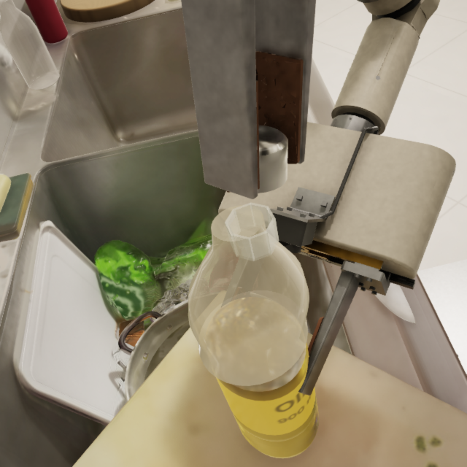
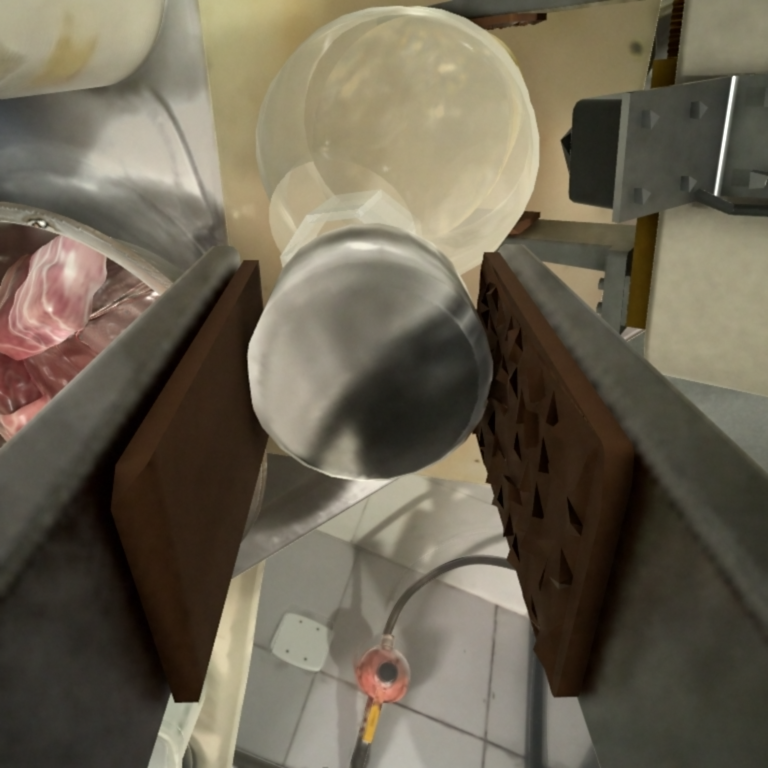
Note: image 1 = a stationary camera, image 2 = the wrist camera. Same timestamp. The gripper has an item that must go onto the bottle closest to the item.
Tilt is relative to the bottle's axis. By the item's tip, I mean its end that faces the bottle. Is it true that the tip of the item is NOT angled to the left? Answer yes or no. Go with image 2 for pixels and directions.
no
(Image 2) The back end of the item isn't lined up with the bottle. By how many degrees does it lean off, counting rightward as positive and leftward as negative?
+13.7°
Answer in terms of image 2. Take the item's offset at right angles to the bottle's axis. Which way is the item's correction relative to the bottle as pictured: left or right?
Left
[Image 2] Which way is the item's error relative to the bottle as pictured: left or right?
Right
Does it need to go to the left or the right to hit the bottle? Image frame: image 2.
left
